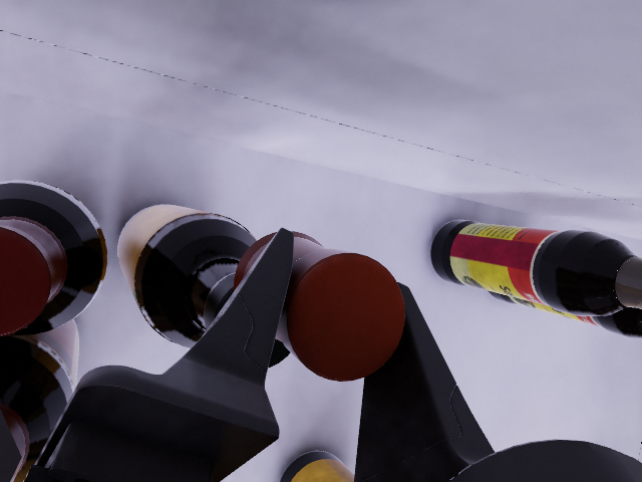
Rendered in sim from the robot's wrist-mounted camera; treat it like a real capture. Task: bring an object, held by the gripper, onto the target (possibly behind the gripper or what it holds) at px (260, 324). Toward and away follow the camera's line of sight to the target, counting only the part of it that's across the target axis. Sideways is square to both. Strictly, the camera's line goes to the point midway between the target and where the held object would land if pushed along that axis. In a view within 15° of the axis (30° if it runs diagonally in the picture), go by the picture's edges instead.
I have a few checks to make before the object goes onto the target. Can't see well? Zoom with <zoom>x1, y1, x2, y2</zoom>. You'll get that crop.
<zoom>170, 170, 430, 430</zoom>
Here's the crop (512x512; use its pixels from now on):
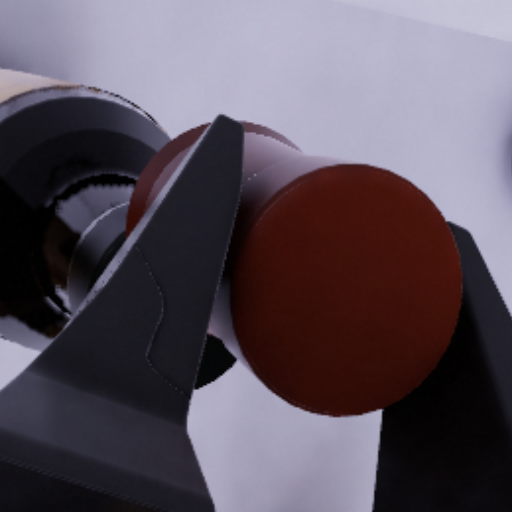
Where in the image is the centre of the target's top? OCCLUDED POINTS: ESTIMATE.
(177, 304)
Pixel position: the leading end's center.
(231, 228)
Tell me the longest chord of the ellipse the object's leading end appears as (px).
216 px
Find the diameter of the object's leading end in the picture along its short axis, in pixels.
203 px
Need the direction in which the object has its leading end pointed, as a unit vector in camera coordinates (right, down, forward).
[-0.34, -0.05, 0.94]
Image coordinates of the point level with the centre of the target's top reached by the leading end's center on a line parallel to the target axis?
(224, 225)
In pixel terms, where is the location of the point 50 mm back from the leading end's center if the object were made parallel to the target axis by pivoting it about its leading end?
(363, 286)
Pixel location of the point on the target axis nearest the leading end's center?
(184, 308)
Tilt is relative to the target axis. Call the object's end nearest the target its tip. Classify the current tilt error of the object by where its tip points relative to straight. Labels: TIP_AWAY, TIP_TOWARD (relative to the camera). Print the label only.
TIP_AWAY
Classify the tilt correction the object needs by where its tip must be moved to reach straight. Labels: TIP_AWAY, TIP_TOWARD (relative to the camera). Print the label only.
TIP_TOWARD
